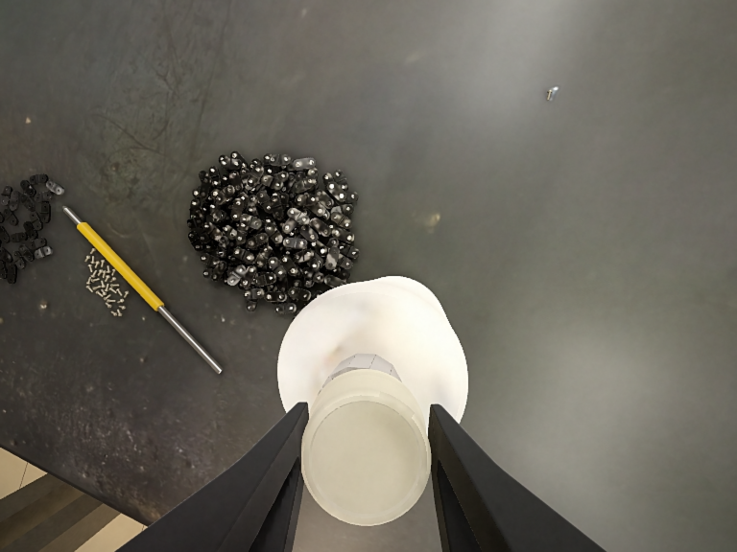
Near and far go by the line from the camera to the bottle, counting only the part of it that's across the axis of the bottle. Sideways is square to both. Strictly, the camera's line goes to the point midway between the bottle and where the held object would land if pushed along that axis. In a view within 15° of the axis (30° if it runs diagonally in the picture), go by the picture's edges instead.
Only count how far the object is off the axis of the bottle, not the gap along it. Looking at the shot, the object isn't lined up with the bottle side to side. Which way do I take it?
Left

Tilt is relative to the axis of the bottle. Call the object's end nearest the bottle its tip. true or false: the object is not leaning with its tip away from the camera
false

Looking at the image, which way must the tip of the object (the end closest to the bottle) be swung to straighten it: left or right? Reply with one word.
right

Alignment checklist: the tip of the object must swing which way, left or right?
right
